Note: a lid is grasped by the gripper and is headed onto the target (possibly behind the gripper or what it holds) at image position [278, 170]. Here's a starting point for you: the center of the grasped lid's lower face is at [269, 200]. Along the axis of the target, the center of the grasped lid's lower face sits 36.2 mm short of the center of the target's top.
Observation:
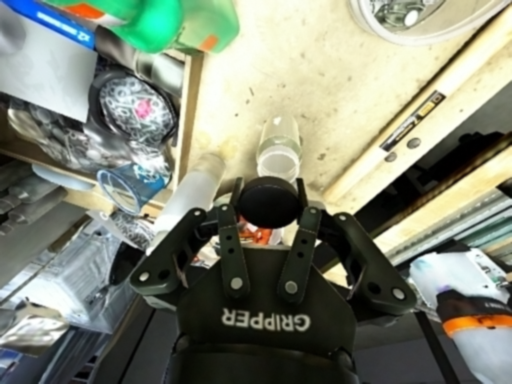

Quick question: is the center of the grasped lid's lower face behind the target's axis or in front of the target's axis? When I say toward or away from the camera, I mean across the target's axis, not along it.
behind
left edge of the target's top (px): [257, 168]
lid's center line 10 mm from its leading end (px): [268, 208]
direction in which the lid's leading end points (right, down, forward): [0.11, -0.63, 0.77]
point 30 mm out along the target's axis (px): [276, 189]
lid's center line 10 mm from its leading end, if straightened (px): [268, 208]
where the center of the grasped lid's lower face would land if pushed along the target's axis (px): [271, 175]
